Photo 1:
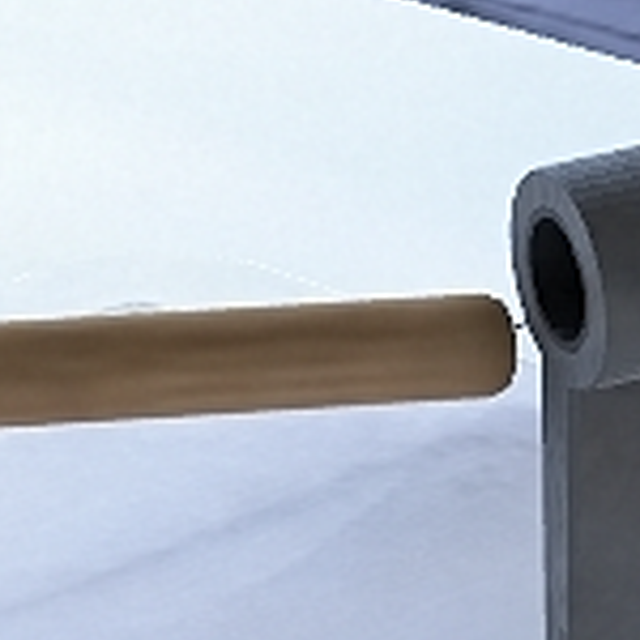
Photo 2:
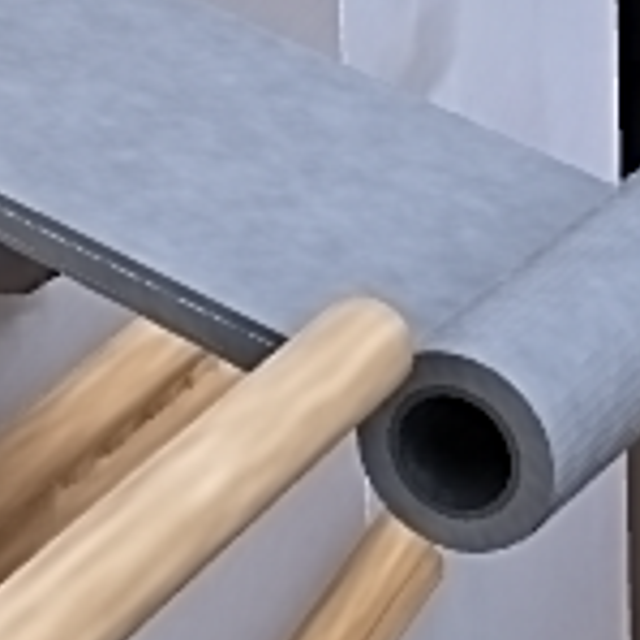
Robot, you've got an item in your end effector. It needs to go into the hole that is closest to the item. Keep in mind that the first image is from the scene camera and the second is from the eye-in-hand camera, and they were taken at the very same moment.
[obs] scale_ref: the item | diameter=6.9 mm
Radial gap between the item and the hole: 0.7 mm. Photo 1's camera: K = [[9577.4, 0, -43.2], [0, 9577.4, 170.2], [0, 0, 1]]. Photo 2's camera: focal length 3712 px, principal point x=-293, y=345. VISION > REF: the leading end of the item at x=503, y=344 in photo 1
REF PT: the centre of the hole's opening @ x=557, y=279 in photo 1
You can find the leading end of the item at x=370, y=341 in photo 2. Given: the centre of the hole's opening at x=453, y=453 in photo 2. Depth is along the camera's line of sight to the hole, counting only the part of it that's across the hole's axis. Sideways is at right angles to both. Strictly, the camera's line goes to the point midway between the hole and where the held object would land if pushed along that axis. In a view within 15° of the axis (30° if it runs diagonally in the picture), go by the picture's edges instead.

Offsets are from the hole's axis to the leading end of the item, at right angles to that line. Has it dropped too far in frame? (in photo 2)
No
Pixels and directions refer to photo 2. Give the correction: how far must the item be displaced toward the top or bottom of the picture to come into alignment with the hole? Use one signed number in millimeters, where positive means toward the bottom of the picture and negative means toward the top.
+9 mm
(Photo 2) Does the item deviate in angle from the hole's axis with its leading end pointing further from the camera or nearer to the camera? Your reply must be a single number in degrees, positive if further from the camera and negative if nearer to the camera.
8.7
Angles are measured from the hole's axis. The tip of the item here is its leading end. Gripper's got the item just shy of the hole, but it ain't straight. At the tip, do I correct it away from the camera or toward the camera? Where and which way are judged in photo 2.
Toward
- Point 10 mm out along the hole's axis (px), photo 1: x=417, y=311
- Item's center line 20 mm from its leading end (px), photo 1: x=214, y=362
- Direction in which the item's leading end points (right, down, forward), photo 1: [0.96, -0.05, 0.28]
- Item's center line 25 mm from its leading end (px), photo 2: x=228, y=466
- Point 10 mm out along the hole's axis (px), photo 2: x=383, y=511
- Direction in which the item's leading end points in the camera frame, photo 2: [0.49, -0.31, 0.81]
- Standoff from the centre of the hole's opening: 1 mm
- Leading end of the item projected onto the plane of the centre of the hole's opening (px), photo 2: x=378, y=334
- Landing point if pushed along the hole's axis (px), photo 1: x=519, y=341
